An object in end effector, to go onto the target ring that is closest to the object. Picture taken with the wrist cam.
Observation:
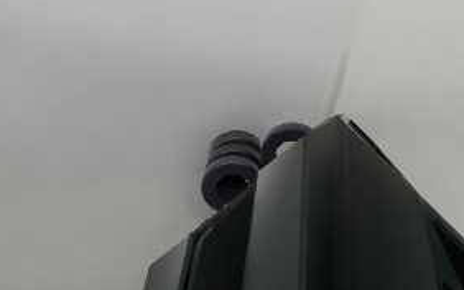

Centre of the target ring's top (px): (232, 189)
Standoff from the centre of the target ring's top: 2.1 mm

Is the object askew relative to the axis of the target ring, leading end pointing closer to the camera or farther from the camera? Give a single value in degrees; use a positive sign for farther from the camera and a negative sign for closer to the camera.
1

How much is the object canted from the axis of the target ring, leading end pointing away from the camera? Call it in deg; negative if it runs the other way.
1
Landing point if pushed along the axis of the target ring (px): (291, 143)
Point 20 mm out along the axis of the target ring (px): (234, 272)

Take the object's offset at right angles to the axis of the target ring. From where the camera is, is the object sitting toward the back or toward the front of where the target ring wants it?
front

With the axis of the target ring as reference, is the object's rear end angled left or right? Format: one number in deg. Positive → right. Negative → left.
-5
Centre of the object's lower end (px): (292, 150)
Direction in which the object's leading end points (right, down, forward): [0.00, -0.43, 0.90]
